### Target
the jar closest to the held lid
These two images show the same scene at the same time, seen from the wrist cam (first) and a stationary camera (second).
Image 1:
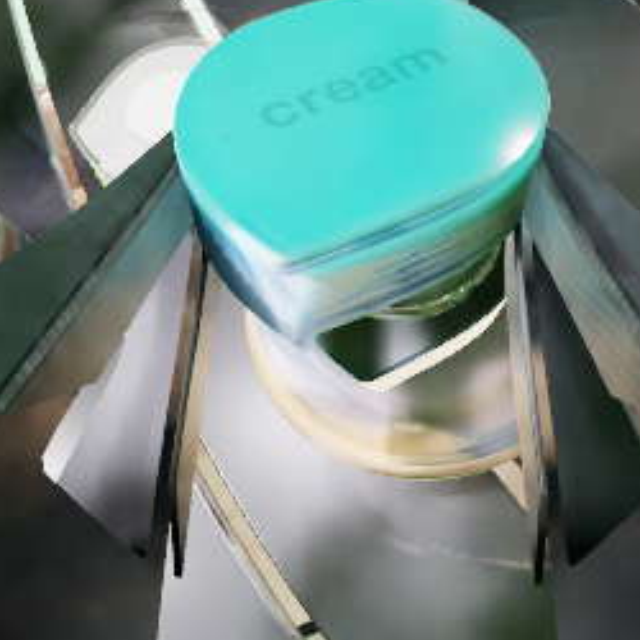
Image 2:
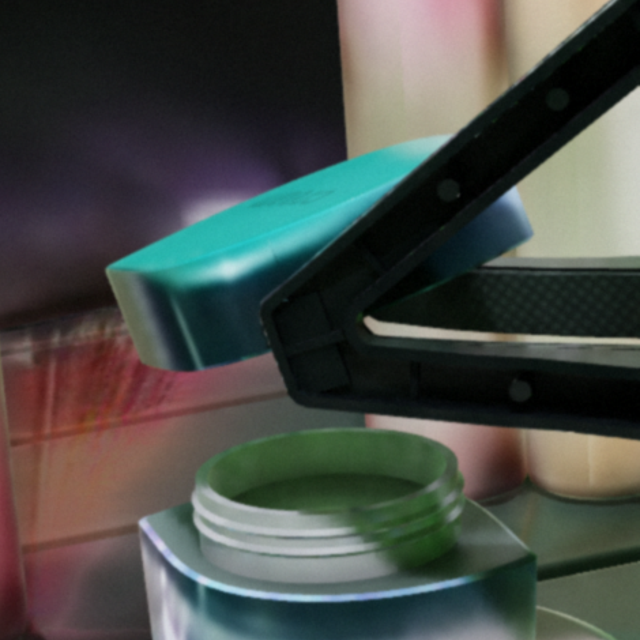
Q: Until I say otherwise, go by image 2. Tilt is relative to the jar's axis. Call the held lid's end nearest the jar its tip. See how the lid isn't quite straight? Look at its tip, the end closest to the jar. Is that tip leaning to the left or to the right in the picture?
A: Right

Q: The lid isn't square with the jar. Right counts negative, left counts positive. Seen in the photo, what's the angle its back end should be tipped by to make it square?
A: -17.9°

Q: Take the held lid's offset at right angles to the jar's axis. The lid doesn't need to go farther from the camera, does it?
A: Yes, it does.

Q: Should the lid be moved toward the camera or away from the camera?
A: away from the camera

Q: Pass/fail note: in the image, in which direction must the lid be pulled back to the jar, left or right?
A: Left

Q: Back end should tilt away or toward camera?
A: toward

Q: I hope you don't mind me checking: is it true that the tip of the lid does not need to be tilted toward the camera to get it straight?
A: Yes
